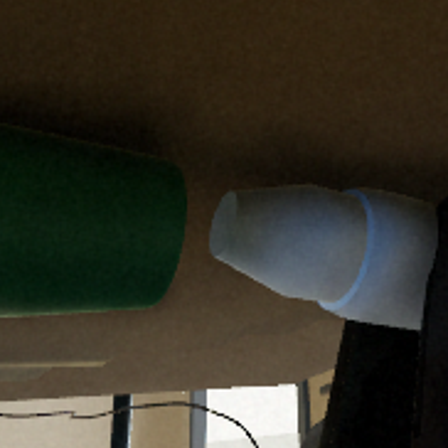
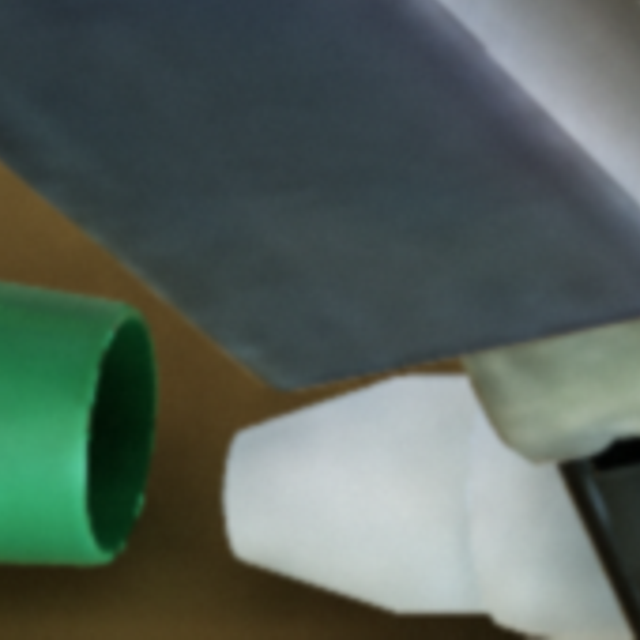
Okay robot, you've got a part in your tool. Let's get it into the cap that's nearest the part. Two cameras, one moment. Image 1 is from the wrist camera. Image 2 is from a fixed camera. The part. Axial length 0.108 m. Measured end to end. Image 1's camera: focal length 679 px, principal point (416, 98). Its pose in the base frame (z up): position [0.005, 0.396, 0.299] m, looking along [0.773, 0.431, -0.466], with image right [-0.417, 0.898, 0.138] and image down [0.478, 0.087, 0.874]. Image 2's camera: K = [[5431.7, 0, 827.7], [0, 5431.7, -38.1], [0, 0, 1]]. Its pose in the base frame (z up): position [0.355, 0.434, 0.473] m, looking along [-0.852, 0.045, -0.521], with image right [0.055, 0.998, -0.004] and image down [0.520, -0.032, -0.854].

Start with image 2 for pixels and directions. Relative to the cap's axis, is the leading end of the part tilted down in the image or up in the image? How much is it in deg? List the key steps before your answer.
Leading end at (244, 495)
10 mm back along its center line: (401, 494)
If it were straight, that would be at (402, 511)
The difference has a component of 17.1 px up in the image
At about 16.45 px/mm, that's 17.1 / 16.45 = 1.0 mm
Its tail end leans asin(1.0 / 10) = 6° that way, so its leading end points down in the image
So: down, 6°

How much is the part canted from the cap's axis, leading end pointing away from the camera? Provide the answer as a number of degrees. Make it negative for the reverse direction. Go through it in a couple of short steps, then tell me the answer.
If it were straight, the part would be seen about 76° from end-on
It's seen about 72° from end-on
Its tail end leans 76 - 72 = 4° toward the camera, so its leading end points away from the camera
So: 4
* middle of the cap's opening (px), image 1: (159, 232)
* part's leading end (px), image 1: (223, 223)
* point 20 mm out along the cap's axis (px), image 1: (315, 244)
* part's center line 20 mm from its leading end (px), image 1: (361, 252)
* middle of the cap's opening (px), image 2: (120, 434)
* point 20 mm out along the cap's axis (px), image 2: (435, 467)
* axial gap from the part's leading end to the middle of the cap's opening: 8.2 mm
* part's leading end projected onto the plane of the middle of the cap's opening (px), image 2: (115, 481)
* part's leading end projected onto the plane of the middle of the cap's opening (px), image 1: (154, 217)

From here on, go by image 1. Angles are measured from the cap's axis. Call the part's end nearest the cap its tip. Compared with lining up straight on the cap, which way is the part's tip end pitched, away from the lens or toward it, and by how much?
Away from the lens, 3°

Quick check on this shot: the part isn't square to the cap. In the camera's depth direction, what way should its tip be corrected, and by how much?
Toward the camera, 3°
